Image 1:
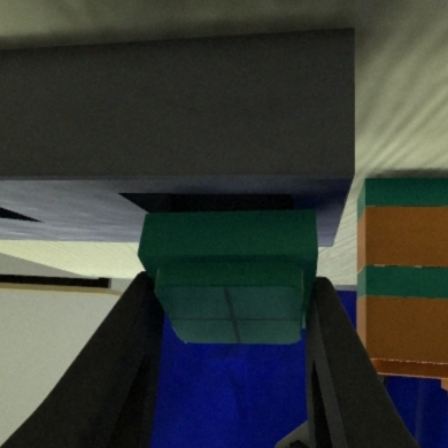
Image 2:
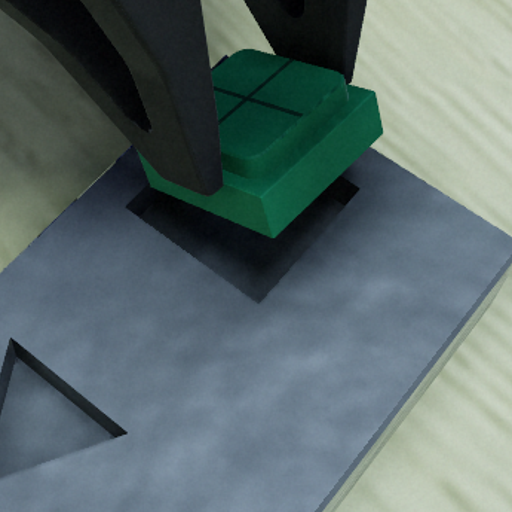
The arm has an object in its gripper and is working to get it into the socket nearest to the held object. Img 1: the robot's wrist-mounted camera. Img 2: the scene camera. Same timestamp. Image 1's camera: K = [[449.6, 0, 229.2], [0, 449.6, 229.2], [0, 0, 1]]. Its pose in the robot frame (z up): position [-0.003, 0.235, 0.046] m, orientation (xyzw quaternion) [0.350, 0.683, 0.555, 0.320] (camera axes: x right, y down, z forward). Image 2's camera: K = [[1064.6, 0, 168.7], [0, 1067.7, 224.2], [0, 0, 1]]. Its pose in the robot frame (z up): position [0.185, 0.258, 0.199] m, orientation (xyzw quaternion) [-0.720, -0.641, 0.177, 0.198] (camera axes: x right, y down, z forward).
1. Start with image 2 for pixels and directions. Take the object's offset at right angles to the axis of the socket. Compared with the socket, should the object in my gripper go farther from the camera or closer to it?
It should go closer to the camera.
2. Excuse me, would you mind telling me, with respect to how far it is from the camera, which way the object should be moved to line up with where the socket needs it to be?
Nearer the camera
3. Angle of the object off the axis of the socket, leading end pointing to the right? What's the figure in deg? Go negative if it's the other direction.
19
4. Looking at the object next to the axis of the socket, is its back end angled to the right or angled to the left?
Left
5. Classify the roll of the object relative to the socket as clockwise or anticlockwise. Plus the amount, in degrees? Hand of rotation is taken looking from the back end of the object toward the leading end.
Clockwise, 2 deg
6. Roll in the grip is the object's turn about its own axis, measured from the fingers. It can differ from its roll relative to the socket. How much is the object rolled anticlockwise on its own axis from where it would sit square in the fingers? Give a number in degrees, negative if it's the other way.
4
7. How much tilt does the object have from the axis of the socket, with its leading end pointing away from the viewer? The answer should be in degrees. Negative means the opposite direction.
-17
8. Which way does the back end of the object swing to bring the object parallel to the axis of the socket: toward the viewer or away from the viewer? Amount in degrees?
Toward, 17 deg
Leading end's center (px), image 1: [236, 256]
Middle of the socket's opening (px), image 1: [218, 212]
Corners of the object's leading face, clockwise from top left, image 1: [145, 212], [315, 209], [309, 291], [178, 291]
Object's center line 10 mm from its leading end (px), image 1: [234, 299]
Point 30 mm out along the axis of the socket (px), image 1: [210, 356]
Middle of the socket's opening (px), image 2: [243, 197]
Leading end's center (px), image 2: [265, 160]
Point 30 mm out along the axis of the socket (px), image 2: [253, 102]
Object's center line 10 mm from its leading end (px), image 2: [252, 117]
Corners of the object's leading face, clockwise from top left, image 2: [150, 187], [257, 94], [384, 133], [273, 239]
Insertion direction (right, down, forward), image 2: [0.00, 0.51, 0.86]
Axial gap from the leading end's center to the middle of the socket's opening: 9.2 mm
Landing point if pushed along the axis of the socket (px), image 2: [261, 187]
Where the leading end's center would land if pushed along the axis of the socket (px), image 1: [238, 214]
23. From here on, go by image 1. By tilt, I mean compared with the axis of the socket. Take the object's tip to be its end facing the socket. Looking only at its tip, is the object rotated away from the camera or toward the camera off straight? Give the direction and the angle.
Away from the camera, 25°
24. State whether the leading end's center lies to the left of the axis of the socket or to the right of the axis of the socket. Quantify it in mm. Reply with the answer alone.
Right, 4.3 mm
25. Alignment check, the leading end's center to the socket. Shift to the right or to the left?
Left
